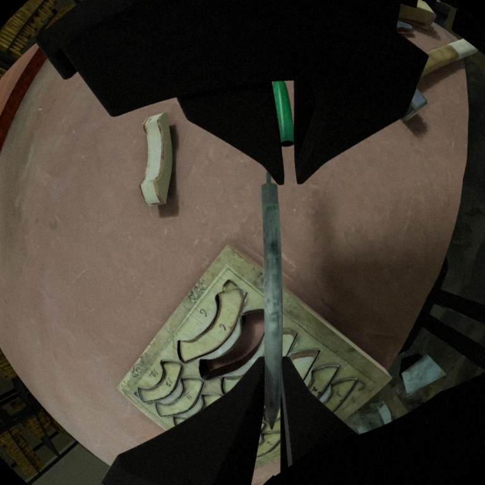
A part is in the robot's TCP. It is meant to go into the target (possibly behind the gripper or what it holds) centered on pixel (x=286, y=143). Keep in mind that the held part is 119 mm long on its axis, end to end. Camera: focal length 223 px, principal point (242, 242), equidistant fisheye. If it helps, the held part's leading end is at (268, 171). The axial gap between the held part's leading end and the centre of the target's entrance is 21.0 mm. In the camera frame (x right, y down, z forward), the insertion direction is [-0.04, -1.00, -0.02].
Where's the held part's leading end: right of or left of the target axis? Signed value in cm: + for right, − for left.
-1.03
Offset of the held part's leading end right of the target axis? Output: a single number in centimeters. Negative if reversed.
-1.03
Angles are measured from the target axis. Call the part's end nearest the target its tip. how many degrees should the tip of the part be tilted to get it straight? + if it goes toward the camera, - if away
+11°
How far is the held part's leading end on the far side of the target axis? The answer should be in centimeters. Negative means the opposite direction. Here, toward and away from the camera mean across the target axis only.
-1.76
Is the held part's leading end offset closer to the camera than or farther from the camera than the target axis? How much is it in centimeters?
Closer, 1.76 cm
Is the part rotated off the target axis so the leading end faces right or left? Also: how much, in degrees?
0°
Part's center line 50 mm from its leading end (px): (273, 286)
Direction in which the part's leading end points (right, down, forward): [-0.02, -0.99, 0.16]
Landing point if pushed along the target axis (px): (265, 130)
